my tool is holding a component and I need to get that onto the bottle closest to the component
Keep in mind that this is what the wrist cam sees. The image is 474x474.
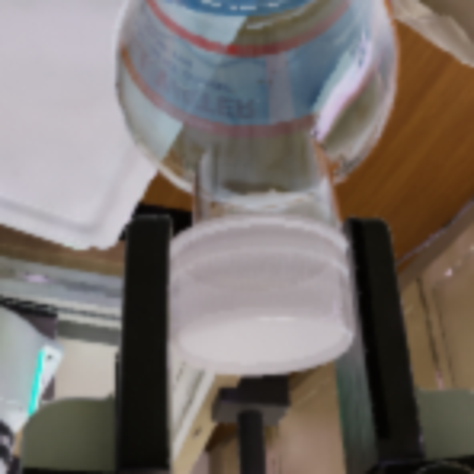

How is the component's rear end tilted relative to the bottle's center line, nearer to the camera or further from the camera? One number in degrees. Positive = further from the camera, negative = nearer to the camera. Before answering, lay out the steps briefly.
If it were straight, the component would be seen about 54° from end-on
It's seen about 63° from end-on
Its rear end leans 63 - 54 = 9° further from the camera, so its leading end points nearer to the camera
Final answer: 9

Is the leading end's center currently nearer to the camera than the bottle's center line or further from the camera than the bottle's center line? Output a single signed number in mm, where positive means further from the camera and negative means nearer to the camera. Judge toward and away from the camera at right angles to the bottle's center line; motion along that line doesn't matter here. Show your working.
Leading end at [256, 259], bottle at [268, 240]
Gap along the axis ≈ 7.7 mm
Pushed straight on, it lands at [255, 220]
Its miss has a component of 20.0 px nearer to the camera
Scale that way ≈ 3.79 px/mm
Offset = 20.0 / 3.79 = 5.3 mm
Final answer: -5.3
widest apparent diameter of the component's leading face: 187 px
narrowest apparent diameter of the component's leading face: 83 px
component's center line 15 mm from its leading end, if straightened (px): [261, 343]
